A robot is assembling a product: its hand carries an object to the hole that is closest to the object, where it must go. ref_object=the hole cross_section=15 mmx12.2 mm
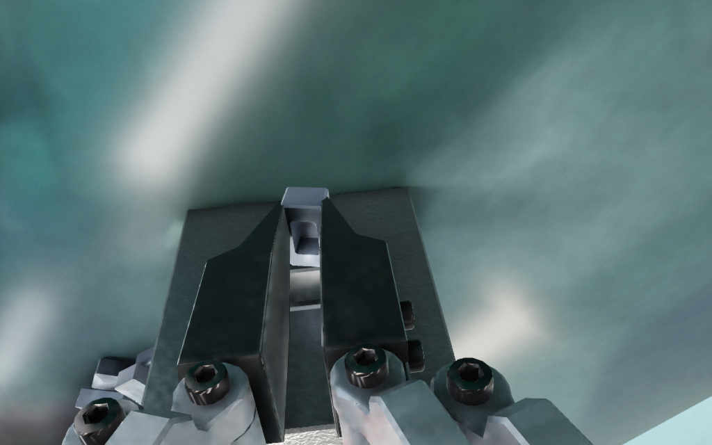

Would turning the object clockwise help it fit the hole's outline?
No.

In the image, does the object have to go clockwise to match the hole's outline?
No.

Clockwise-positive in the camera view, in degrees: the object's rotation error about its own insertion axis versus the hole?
12°

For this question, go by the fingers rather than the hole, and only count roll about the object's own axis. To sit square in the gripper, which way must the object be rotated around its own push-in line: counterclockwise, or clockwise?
It must be rotated counterclockwise, by 12 degrees.

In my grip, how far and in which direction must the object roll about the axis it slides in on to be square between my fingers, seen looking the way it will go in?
12° counterclockwise

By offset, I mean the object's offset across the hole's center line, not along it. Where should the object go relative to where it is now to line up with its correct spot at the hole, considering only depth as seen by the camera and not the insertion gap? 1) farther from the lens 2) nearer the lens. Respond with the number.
2

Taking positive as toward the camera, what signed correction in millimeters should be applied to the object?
+1.6 mm

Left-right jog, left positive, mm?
2.3 mm

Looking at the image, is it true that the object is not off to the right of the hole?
No

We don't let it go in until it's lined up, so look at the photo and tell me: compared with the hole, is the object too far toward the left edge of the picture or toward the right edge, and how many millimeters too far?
Toward the right edge, 2.3 mm
